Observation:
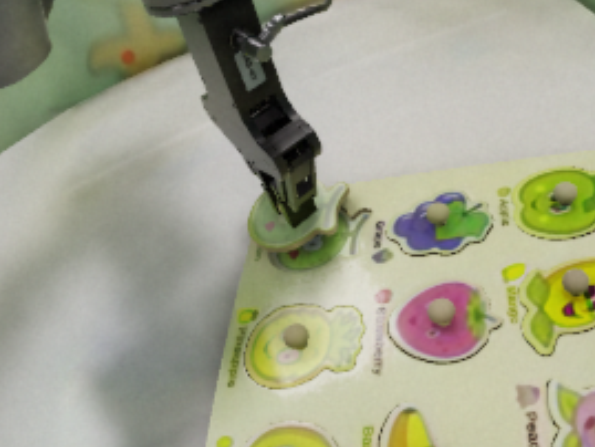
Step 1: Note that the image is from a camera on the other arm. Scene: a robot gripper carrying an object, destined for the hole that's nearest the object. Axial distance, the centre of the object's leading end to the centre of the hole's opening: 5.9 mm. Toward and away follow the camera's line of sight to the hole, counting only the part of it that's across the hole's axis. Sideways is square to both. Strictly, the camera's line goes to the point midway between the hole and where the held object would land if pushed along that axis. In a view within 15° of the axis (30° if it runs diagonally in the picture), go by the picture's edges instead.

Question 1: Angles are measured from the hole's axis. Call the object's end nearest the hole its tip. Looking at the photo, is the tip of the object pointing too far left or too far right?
It's pointing too far right.
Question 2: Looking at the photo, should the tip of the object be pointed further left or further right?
It should be pointed further left.
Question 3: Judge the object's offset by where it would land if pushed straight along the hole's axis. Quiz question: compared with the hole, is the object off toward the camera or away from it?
Away from it
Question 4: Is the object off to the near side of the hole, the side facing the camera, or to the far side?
far
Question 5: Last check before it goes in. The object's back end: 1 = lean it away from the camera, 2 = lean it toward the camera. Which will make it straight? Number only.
1
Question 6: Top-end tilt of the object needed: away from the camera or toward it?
The top end needs tilting 5° away from the camera.
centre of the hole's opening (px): (319, 234)
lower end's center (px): (300, 212)
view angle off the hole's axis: 50 degrees
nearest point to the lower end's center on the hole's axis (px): (316, 226)
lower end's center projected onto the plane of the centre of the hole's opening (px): (303, 220)
